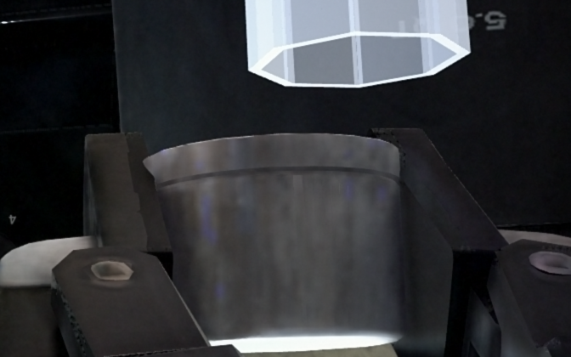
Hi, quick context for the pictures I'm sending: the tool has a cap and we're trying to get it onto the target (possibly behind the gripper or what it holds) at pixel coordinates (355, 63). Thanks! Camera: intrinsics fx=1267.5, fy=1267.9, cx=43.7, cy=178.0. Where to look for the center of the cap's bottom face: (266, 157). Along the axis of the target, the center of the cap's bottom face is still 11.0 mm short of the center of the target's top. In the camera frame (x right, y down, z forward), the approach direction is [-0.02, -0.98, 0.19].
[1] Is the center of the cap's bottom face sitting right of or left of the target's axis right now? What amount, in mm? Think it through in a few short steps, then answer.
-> Leading end at (266, 157), target at (355, 63)
Gap along the axis ≈ 11.0 mm
Pushed straight on, it lands at (261, 72)
Its miss has a component of 94.7 px left
Scale that way ≈ 8.15 px/mm
Offset = 94.7 / 8.15 = 11.6 mm
Answer: Left, 11.6 mm
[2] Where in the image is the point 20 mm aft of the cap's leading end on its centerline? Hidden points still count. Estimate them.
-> (276, 317)
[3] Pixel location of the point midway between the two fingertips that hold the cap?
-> (247, 199)
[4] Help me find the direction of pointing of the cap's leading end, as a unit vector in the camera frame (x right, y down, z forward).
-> [-0.03, -0.98, 0.20]
